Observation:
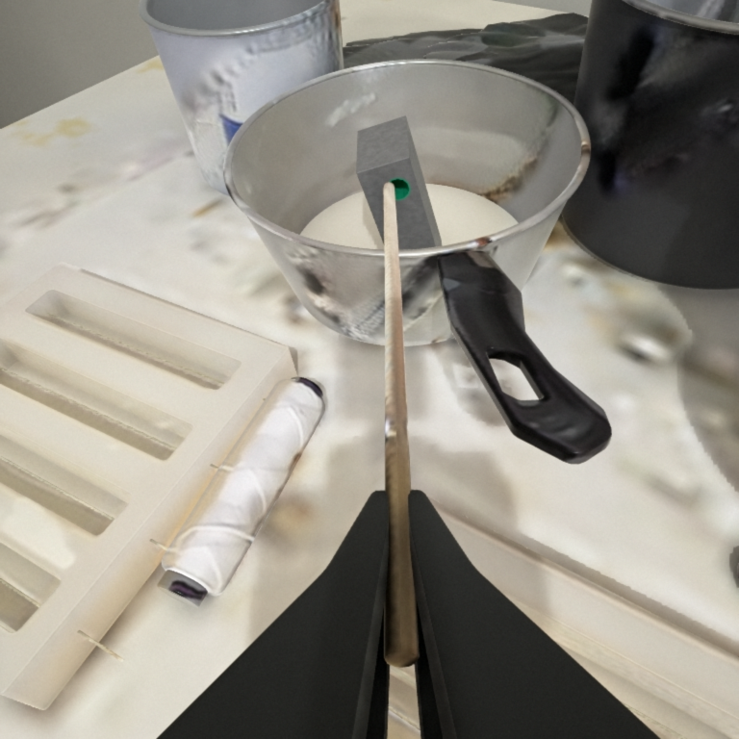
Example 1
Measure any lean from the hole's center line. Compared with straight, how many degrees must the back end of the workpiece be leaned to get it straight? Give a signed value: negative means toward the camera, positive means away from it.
+15°

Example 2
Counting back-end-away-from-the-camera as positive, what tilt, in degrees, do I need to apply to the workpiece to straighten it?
15 degrees

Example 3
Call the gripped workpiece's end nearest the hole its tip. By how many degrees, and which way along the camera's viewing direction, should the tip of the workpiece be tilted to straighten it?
15° toward the camera

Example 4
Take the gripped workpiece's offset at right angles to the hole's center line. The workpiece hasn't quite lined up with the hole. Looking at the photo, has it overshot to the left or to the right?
It has overshot to the left.

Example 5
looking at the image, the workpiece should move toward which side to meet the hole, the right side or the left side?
the right side

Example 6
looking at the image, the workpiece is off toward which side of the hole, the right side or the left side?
the left side

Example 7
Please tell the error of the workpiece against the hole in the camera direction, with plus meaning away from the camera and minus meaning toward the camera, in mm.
-4.1 mm

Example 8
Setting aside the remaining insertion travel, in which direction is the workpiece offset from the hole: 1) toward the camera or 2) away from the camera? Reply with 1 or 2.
1

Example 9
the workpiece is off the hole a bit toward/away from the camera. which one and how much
toward, 4.1 mm
